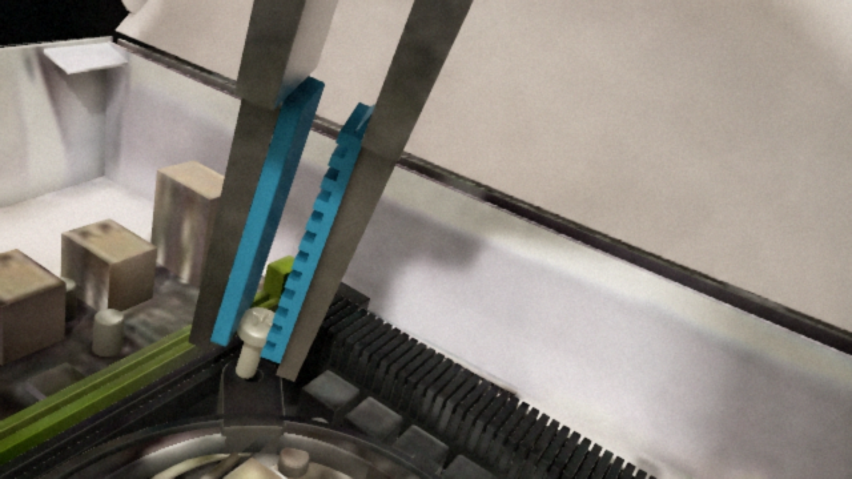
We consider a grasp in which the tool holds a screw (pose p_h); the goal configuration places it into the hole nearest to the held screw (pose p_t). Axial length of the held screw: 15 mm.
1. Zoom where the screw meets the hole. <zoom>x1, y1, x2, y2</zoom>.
<zoom>180, 300, 320, 440</zoom>
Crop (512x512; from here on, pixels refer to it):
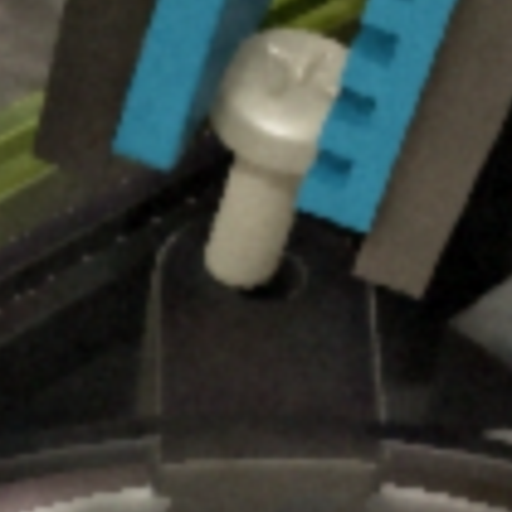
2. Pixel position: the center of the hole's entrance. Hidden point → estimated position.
(264, 272)
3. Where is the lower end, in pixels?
(239, 264)
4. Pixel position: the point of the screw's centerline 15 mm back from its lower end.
(299, 78)
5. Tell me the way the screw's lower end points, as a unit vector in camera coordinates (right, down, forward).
[-0.35, 0.76, 0.55]
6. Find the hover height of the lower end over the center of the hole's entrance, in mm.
1.5 mm
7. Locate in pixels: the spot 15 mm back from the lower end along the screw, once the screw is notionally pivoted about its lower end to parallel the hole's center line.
(277, 46)
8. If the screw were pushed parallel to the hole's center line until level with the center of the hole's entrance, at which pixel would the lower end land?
(236, 284)
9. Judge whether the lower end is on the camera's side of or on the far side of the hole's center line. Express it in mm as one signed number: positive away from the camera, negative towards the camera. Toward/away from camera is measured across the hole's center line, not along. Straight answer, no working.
-1.3
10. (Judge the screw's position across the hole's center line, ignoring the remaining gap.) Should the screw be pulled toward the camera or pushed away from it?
pushed
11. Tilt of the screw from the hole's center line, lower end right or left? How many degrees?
left, 5°
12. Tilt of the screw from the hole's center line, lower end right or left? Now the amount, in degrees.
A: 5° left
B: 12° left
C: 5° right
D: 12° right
A
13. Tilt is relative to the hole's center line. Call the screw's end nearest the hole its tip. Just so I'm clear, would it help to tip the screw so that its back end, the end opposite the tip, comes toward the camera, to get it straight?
No
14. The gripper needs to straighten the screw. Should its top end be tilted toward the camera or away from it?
away
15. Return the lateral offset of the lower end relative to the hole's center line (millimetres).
1.9 mm
